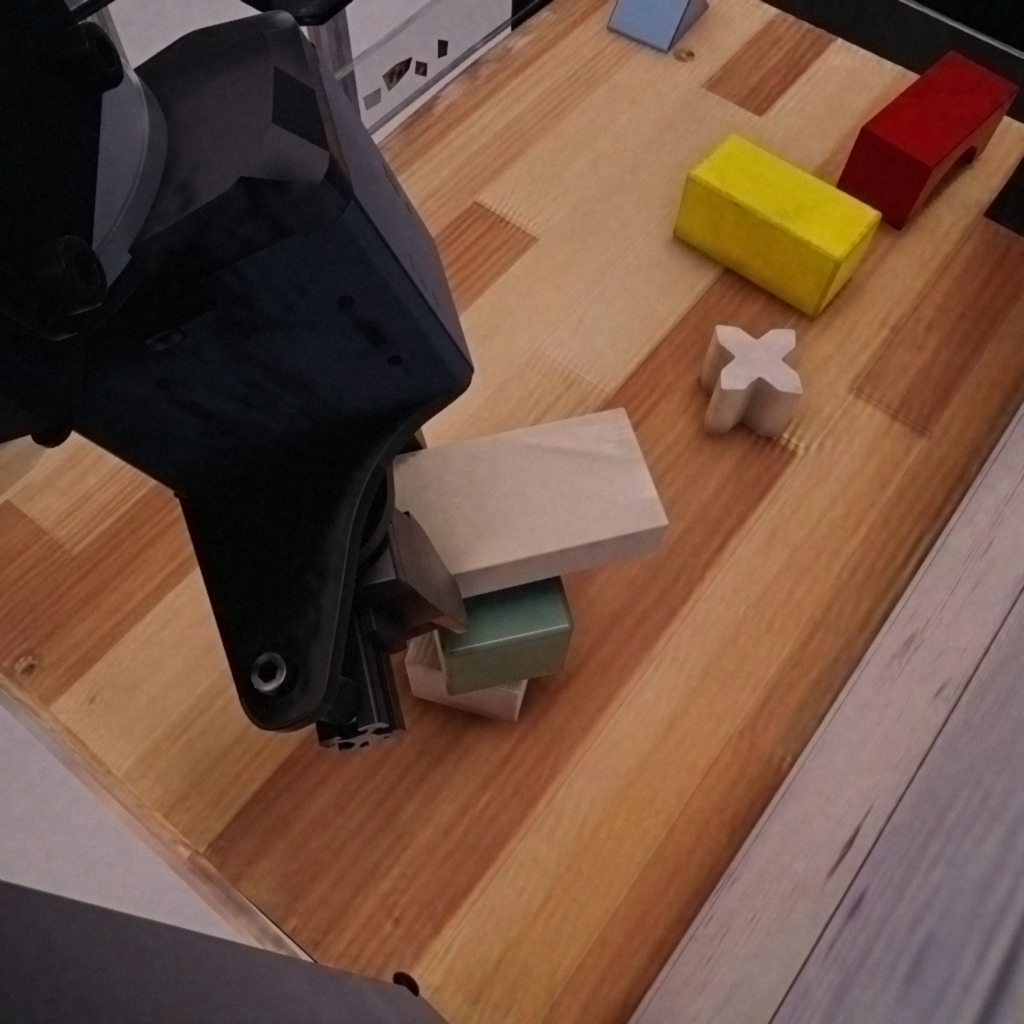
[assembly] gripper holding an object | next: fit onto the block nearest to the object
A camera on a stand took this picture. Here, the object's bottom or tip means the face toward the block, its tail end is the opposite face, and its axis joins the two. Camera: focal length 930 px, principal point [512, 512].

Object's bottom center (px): [441, 538]
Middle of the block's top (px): [495, 584]
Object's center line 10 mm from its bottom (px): [439, 517]
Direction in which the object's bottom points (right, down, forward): [-0.03, 0.46, 0.89]
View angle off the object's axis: 26°
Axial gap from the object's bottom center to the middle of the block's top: 10.9 mm
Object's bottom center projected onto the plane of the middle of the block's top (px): [443, 560]
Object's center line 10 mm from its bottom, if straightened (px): [439, 517]
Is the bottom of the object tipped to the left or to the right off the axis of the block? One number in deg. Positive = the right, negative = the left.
0
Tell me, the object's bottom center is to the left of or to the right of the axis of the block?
Left
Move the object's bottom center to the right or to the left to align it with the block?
Right
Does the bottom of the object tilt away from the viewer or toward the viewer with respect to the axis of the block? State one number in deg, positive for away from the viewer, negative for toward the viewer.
1
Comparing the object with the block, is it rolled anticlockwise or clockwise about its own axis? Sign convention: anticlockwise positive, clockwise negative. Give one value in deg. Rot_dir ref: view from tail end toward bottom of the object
1
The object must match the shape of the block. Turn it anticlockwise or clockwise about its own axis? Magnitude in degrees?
Clockwise, 1°
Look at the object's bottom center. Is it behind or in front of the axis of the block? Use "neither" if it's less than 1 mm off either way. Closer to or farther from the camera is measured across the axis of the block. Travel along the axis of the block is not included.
Behind
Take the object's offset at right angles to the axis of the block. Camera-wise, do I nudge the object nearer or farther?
nearer
